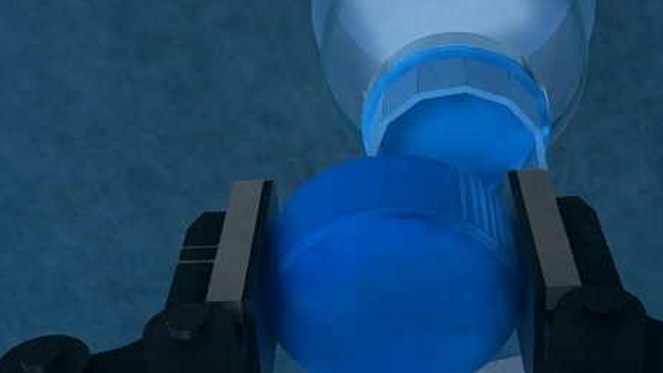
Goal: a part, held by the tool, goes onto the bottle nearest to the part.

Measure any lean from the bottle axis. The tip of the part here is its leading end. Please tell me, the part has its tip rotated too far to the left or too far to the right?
Too far to the left.

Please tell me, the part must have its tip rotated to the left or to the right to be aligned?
To the right.

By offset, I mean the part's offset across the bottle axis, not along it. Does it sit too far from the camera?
No.

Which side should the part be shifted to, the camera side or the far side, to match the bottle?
The far side, 4 mm.

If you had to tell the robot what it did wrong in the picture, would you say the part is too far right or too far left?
I'd say it's too far left.

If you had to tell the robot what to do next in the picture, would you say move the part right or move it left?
I'd say move it right.

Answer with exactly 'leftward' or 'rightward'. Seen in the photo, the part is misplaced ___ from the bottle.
leftward

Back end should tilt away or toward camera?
toward

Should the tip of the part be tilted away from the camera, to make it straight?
Yes
